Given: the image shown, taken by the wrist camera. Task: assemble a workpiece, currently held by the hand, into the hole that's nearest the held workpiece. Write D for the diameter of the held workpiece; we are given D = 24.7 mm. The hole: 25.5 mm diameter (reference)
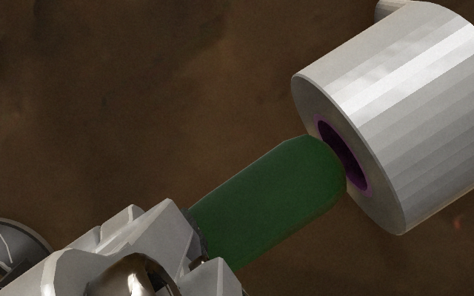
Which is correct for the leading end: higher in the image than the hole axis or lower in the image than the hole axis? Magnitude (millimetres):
higher, 0.6 mm

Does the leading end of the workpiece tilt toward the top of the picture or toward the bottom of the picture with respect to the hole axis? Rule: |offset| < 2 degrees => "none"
none

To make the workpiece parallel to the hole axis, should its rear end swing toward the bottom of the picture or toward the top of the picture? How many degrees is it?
up, 1 degree
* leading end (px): (334, 157)
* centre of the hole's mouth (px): (341, 155)
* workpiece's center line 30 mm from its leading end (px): (251, 211)
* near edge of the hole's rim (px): (350, 150)
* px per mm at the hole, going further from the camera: 0.7
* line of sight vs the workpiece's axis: 79 degrees
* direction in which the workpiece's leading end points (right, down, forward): [0.84, -0.54, 0.03]
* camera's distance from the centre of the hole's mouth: 14.1 cm
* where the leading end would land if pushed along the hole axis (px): (341, 153)
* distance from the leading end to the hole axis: 1.7 mm
